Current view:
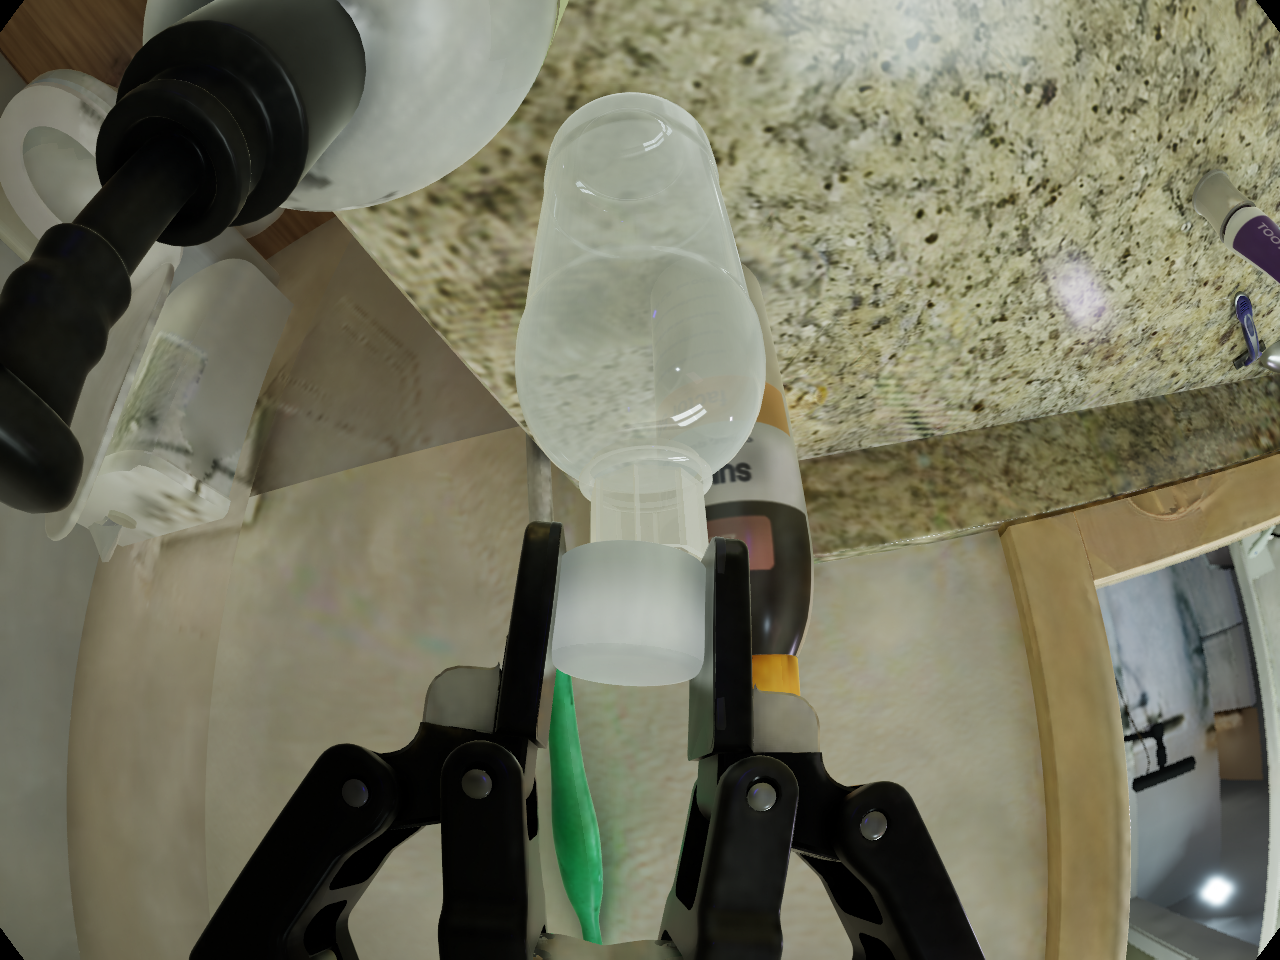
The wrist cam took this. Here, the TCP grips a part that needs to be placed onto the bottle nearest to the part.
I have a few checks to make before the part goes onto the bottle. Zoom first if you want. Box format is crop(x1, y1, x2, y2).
crop(520, 440, 820, 740)
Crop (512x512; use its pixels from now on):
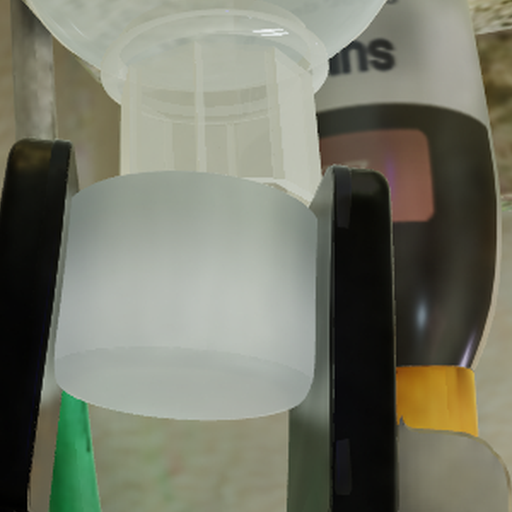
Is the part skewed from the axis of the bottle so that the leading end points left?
No
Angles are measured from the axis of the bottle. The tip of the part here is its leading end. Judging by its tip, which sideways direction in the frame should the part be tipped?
Left
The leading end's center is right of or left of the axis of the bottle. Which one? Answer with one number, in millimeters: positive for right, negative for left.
-3.5
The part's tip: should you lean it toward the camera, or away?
toward
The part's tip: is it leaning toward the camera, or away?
away
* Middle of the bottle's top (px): (221, 211)
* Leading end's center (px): (191, 229)
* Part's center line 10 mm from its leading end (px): (185, 313)
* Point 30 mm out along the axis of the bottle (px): (232, 475)
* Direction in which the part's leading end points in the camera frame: [0.05, -0.83, 0.56]
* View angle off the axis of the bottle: 71 deg
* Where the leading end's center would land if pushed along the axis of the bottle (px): (190, 207)
